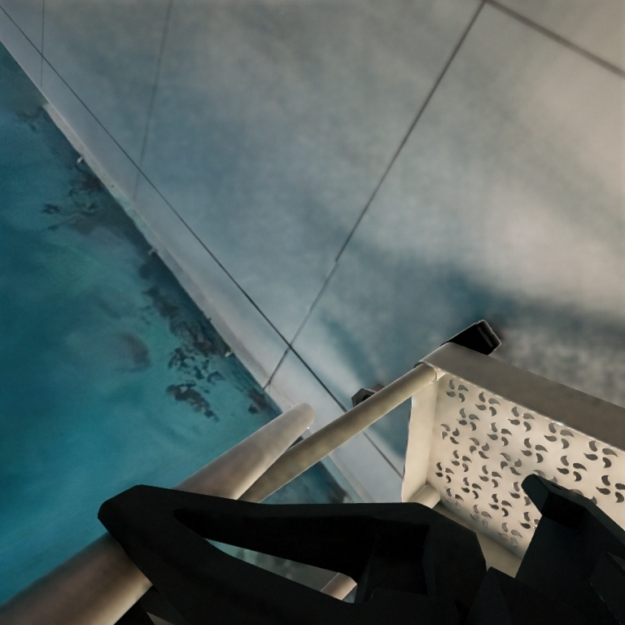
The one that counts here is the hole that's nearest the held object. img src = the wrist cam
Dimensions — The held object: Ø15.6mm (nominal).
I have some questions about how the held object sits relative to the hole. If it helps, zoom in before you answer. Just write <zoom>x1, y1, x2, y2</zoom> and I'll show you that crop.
<zoom>240, 330, 380, 470</zoom>
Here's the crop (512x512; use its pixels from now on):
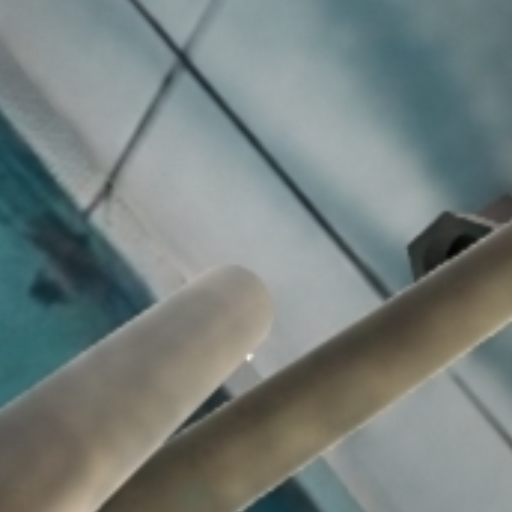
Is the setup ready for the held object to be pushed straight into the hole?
Not yet. Tilt the held object's back end 6° to the left and 8° toward the top of the picture, pivoting on its leading end. Move the held object 9.3 mm to the right and 6.4 mm toward the top of the picture. Then slide it straight in.
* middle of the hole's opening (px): x=454, y=262
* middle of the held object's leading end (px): x=229, y=309
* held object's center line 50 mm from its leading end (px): x=152, y=373
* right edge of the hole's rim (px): x=487, y=263
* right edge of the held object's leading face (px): x=274, y=309
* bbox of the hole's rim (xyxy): [423, 230, 486, 295]
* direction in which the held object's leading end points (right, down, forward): [0.20, 0.05, 0.98]
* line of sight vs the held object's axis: 16°
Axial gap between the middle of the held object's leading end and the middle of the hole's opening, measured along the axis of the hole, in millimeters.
Can't tell exactly when looking along the axis: about 152 to 197 mm. A side view would settle it.
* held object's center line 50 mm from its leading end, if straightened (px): x=118, y=322
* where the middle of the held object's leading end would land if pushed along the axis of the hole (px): x=421, y=287
